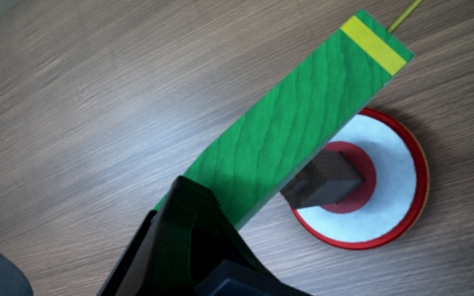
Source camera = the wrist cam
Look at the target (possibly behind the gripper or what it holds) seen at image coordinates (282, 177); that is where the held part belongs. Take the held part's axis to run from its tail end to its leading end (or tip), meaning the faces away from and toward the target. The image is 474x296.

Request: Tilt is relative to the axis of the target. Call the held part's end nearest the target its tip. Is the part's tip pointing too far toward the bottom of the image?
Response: No
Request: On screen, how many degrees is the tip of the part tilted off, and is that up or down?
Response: 13°, up
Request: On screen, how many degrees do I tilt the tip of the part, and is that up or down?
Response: 13°, down
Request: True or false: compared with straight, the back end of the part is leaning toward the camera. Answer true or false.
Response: true
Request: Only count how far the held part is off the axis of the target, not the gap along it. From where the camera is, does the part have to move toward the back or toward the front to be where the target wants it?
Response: front
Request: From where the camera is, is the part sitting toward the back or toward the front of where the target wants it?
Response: back
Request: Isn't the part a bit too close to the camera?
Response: No
